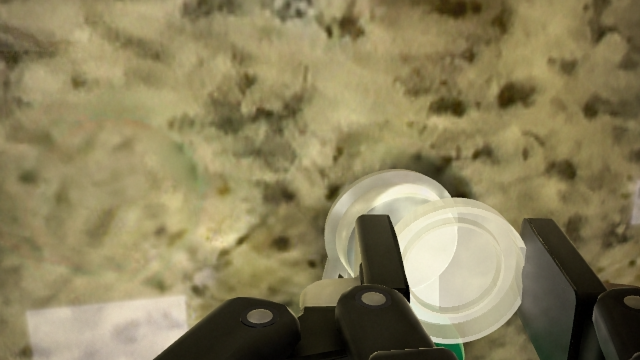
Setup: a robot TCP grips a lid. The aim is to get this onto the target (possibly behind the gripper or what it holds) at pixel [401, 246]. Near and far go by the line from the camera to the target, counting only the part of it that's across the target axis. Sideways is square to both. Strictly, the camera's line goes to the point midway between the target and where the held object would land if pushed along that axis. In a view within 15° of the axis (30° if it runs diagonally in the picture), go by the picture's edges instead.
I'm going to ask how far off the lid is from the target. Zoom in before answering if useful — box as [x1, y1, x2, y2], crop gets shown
[320, 50, 630, 360]
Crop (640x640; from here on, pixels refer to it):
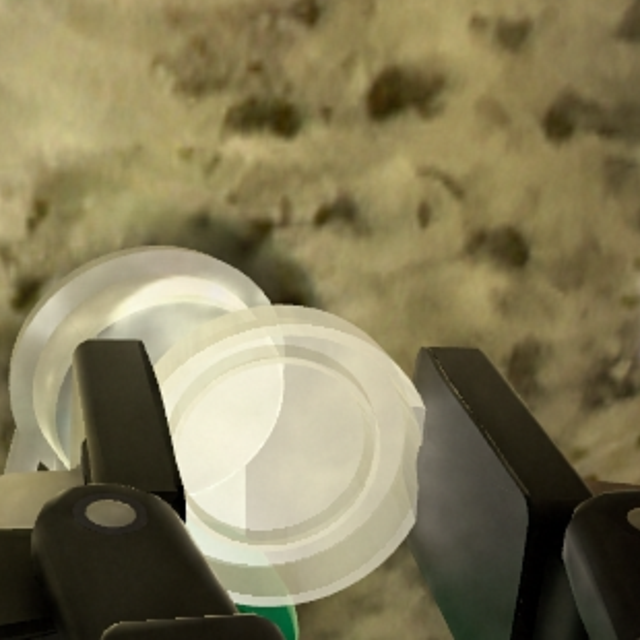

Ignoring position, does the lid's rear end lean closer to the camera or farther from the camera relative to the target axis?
Closer

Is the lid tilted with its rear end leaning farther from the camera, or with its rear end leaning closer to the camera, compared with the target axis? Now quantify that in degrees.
Closer, 7.8 deg

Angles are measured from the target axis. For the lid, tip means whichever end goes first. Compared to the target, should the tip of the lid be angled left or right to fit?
Left.

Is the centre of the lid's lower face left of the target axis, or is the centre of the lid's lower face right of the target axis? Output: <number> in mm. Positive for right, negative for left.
6

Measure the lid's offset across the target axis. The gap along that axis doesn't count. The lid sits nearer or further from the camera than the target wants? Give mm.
Further, 7 mm.

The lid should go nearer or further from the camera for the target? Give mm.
Nearer, 7 mm.
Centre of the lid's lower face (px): [267, 440]
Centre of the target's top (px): [169, 404]
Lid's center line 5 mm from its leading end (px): [276, 460]
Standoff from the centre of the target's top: 6 mm
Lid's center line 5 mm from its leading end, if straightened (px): [285, 461]
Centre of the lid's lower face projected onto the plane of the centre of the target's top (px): [248, 415]
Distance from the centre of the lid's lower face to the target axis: 10 mm
